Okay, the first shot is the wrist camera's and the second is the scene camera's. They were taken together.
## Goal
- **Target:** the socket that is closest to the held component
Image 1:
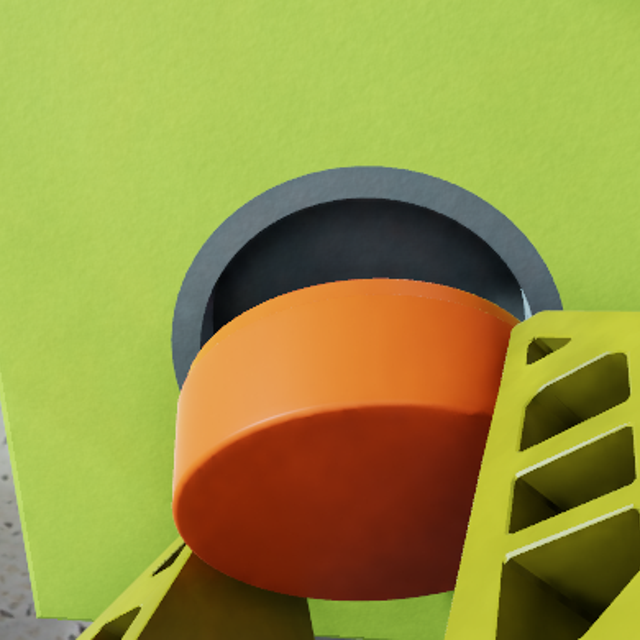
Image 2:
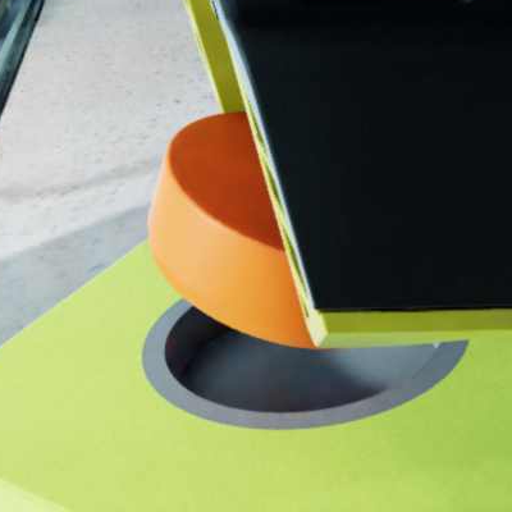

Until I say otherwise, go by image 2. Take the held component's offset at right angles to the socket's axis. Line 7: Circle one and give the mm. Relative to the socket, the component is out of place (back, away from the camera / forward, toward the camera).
Back, away from the camera, 1.1 mm
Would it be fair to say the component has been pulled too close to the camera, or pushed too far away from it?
pushed
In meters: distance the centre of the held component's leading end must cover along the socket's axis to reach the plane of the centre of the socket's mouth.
0.0156 m
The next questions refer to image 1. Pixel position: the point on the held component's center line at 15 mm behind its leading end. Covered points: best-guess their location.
(373, 498)
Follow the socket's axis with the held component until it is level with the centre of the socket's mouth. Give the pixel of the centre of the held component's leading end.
(367, 351)
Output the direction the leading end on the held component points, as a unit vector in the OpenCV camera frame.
[-0.01, -0.75, 0.66]
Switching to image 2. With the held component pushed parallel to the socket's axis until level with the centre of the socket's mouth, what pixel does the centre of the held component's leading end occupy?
(291, 329)
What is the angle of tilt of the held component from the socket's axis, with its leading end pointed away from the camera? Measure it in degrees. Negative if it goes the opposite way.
10
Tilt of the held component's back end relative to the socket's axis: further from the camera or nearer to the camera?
Nearer
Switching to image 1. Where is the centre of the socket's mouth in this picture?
(364, 358)
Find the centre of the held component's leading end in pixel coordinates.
(365, 401)
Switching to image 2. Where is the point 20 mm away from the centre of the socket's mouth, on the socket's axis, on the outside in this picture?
(280, 239)
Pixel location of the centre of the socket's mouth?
(296, 331)
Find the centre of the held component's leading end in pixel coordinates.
(278, 258)
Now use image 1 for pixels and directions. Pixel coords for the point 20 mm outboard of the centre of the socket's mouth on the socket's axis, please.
(362, 427)
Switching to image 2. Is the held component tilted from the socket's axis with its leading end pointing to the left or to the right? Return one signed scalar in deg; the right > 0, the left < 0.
-23
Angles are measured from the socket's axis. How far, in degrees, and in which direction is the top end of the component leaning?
23° to the right
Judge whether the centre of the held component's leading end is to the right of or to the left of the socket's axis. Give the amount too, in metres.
Left, 0.0010 m
